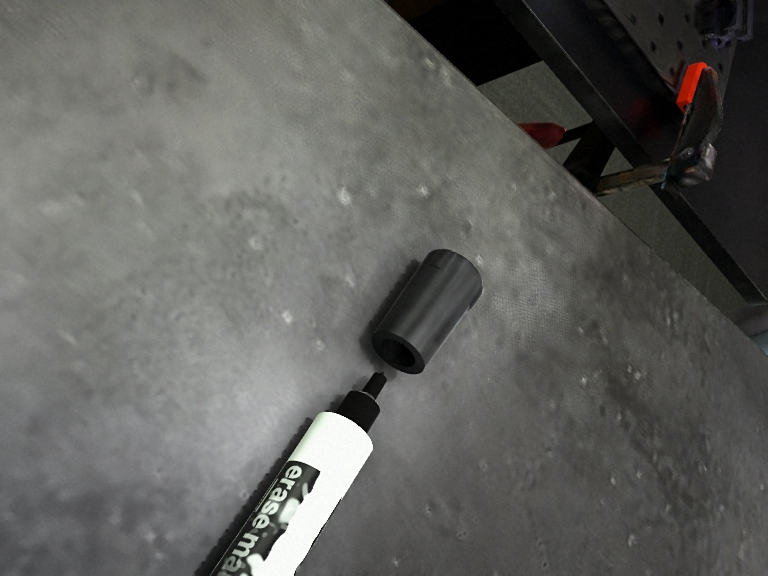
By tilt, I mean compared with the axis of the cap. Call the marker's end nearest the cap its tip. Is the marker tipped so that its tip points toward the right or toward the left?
Its tip points toward the left.
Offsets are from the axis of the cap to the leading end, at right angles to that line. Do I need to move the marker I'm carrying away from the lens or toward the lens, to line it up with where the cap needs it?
I need to move it toward the lens.
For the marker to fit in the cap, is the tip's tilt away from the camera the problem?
Yes
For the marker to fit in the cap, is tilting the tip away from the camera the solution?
No
